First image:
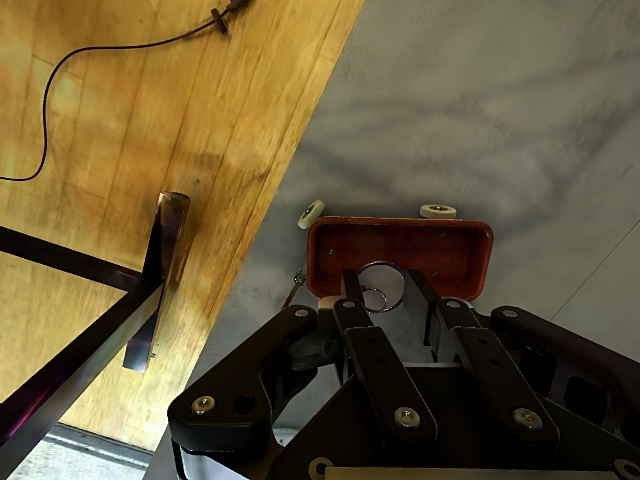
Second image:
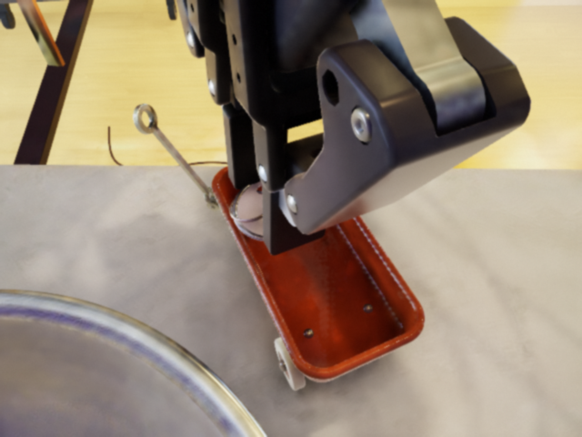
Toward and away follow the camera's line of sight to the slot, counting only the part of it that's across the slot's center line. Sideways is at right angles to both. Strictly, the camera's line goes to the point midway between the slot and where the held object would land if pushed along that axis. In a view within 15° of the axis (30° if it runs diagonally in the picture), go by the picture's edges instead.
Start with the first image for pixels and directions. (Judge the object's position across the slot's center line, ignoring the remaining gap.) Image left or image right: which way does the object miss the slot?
Image left
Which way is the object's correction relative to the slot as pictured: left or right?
Right
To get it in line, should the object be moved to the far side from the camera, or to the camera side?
To the camera side, 3 mm.
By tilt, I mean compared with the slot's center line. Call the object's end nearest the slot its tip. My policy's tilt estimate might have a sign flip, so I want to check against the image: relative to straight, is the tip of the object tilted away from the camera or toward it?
The tip is tilted toward the camera.
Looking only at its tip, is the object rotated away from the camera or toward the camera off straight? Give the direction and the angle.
Toward the camera, 2°
